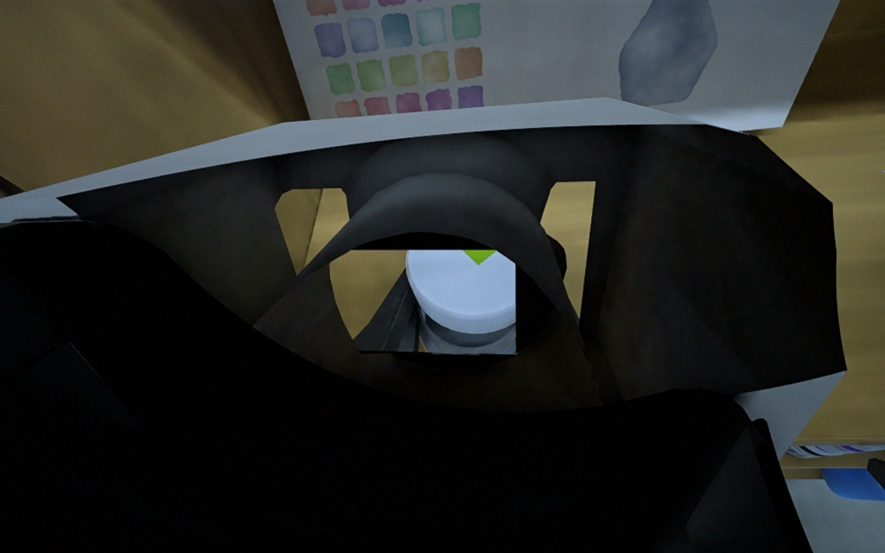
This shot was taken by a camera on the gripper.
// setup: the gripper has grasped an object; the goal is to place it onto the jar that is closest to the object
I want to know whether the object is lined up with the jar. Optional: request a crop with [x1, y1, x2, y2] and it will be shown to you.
[390, 180, 590, 380]
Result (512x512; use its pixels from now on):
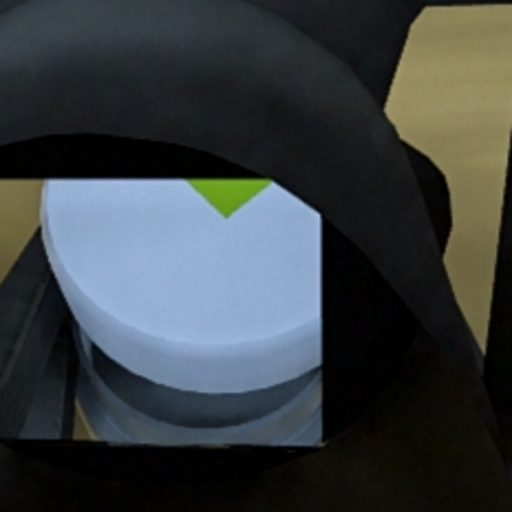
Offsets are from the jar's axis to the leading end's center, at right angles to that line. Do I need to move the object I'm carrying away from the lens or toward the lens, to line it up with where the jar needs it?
I need to move it toward the lens.
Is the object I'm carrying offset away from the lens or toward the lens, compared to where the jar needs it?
It's offset away from the lens.
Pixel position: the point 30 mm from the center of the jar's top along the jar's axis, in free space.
[194, 193]
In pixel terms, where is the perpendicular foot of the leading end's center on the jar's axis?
[202, 269]
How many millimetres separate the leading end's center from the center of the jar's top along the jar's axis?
11 mm
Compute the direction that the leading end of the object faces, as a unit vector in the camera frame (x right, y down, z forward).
[0.12, 0.48, 0.87]
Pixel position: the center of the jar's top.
[205, 304]
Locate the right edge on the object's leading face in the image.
[385, 224]
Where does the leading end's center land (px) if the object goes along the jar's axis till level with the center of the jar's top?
[221, 275]
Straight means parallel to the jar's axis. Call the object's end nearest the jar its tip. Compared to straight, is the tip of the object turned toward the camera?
No
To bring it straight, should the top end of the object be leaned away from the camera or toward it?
Lean it 1.5 degrees away from the camera.
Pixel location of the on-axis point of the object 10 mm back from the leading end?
[216, 202]
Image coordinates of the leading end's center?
[219, 239]
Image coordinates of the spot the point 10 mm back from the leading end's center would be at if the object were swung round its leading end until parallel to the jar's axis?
[216, 200]
